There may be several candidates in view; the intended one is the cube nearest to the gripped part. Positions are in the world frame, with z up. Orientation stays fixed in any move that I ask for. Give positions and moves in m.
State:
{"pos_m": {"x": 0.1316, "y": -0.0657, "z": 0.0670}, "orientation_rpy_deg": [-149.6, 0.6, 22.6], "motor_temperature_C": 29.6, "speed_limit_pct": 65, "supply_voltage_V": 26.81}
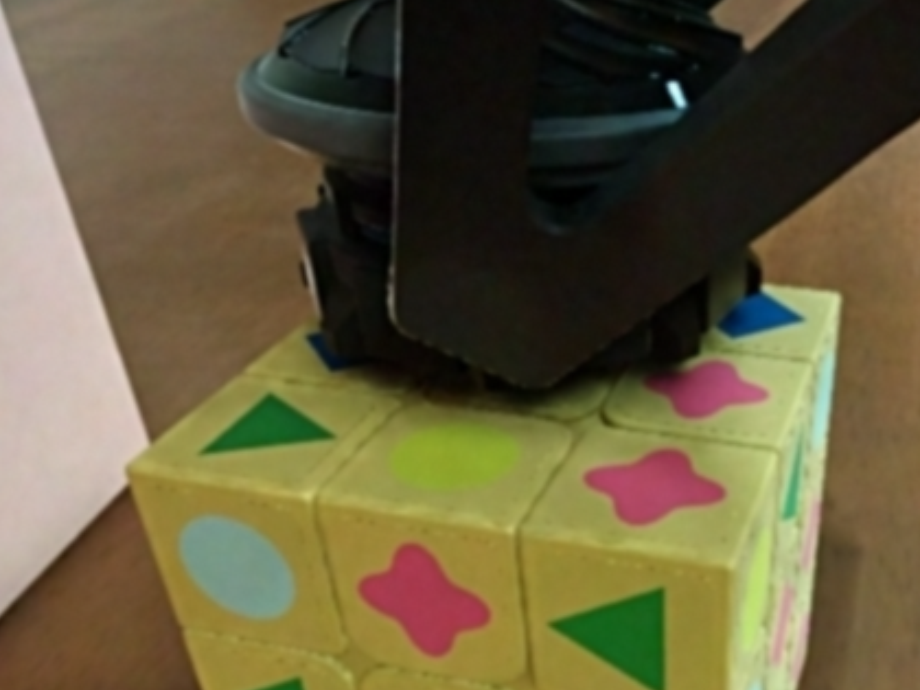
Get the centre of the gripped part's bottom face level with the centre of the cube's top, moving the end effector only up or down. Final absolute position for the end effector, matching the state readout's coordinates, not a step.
{"x": 0.1316, "y": -0.0657, "z": 0.0650}
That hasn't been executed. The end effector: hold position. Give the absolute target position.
{"x": 0.1316, "y": -0.0657, "z": 0.0670}
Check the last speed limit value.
65%
